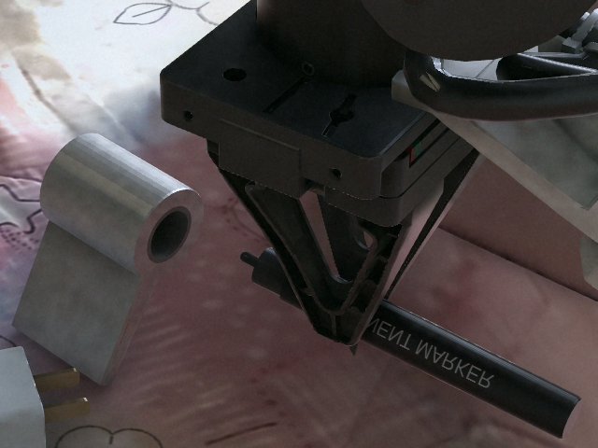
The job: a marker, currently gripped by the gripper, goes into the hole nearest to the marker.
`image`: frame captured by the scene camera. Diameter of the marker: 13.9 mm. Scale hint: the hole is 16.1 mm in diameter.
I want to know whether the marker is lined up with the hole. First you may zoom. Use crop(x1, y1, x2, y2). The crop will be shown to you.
crop(120, 110, 330, 320)
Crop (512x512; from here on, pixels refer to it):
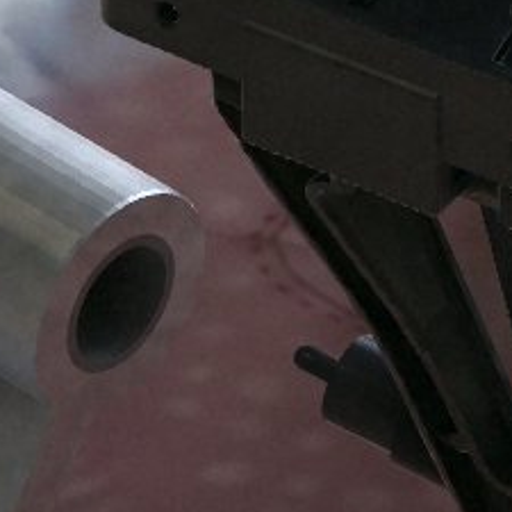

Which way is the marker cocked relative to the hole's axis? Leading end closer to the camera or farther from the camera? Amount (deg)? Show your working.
Leading end at (295, 352)
10 mm back along its center line: (364, 386)
If it were straight, that would be at (356, 389)
The difference has a component of 6.4 px farther from the camera
At about 4.05 px/mm, that's 6.4 / 4.05 = 1.6 mm
Its tail end leans asin(1.6 / 10) = 9° that way, so its leading end points closer to the camera
Answer: 9° closer

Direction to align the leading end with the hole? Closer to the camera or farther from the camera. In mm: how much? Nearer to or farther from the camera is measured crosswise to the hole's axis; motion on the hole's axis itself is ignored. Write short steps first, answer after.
Leading end at (295, 352), hole at (121, 303)
Gap along the axis ≈ 23.8 mm
Pushed straight in, it lands at (153, 267)
Its miss has a component of 8.0 px farther from the camera
Scale that way ≈ 4.31 px/mm
Offset = 8.0 / 4.31 = 1.9 mm
Answer: 1.9 mm closer

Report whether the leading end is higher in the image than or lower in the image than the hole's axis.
higher

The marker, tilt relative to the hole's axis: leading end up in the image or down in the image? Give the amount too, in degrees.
4° down

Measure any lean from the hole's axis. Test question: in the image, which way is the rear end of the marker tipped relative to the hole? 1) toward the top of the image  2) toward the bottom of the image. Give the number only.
1

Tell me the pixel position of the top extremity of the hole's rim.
(155, 248)

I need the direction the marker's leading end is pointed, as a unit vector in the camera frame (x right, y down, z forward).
[-0.85, -0.41, 0.34]

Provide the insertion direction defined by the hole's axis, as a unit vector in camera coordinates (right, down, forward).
[-0.76, -0.44, 0.49]
